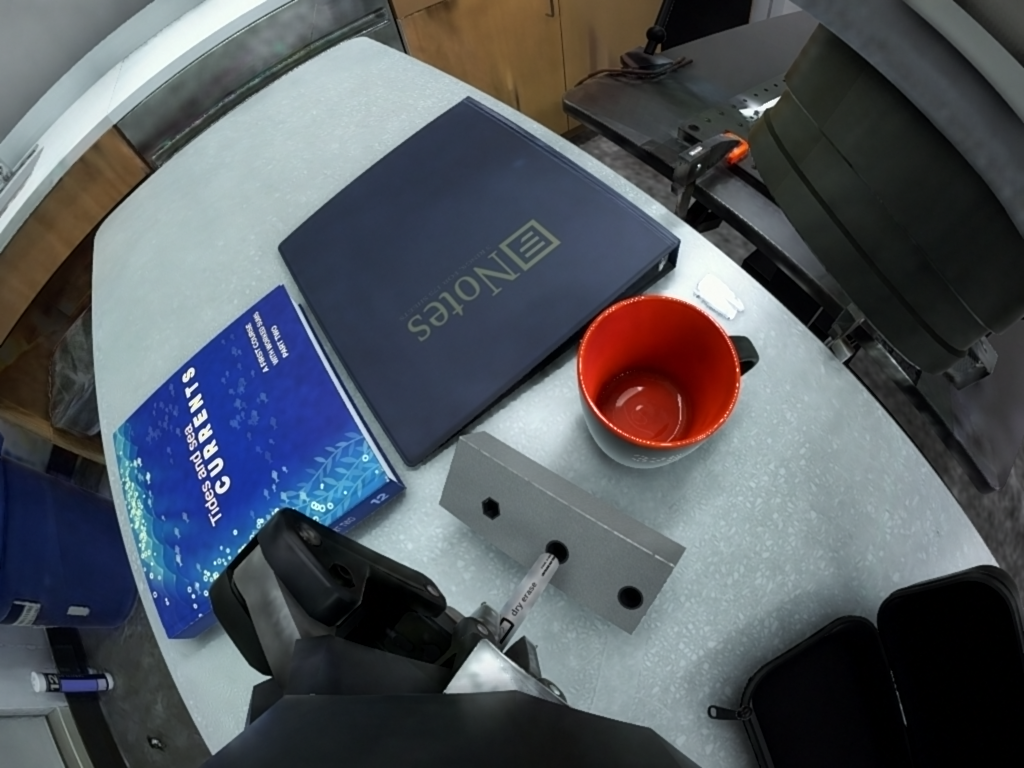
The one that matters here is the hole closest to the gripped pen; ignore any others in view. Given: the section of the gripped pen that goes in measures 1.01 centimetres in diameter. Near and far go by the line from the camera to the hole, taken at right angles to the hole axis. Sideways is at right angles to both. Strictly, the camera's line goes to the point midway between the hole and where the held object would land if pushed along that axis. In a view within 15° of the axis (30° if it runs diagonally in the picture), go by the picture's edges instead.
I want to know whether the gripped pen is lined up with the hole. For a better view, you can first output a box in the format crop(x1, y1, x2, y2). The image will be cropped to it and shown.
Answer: crop(510, 520, 610, 620)
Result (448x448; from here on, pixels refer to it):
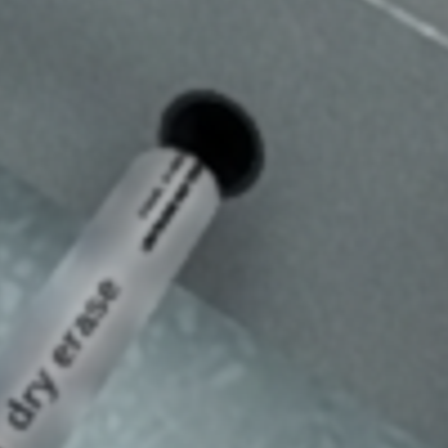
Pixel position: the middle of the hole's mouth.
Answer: (210, 145)
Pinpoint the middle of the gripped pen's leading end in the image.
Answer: (176, 184)
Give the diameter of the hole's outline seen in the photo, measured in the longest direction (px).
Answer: 95
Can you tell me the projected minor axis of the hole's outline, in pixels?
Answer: 78
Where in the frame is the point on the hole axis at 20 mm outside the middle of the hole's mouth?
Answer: (120, 212)
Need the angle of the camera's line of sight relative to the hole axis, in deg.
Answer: 36
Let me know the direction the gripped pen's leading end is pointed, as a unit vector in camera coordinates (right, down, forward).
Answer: [0.43, -0.25, 0.87]
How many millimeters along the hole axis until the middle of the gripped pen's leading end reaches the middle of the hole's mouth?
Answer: 14.8 mm
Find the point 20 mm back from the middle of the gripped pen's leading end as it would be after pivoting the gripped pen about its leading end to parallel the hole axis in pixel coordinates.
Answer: (76, 258)
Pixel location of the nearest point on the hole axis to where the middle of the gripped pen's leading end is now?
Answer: (144, 193)
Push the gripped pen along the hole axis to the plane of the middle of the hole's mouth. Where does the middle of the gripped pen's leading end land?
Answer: (240, 135)
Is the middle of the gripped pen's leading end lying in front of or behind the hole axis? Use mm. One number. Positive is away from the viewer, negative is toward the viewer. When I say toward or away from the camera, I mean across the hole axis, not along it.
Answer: -4.1
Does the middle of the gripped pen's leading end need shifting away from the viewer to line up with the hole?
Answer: yes
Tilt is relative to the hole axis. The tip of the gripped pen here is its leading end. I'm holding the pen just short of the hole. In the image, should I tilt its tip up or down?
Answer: Down
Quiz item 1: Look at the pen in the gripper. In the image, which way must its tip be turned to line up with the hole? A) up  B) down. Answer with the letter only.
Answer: B
